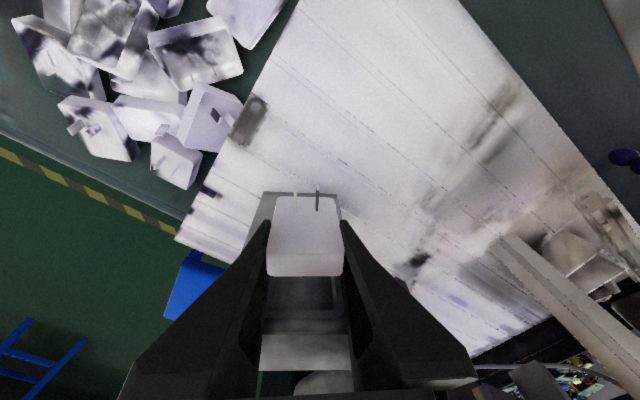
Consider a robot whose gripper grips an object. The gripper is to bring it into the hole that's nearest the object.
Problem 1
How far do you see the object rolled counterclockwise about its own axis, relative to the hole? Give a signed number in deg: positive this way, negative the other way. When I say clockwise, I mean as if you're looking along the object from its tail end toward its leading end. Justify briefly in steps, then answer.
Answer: Across its leading end, its midline runs from [272, 240] to [337, 240]
Matched to the hole, that would run from [272, 239] to [337, 241]
So it's rolled about 1° counterclockwise
So: 1
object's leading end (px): [305, 240]
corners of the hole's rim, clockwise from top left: [272, 236], [329, 238], [338, 310], [256, 309]
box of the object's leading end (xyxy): [265, 213, 343, 277]
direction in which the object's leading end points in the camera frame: [-0.06, 0.86, 0.51]
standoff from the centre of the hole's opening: 19.6 mm
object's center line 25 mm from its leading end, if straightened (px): [307, 203]
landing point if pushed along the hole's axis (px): [304, 264]
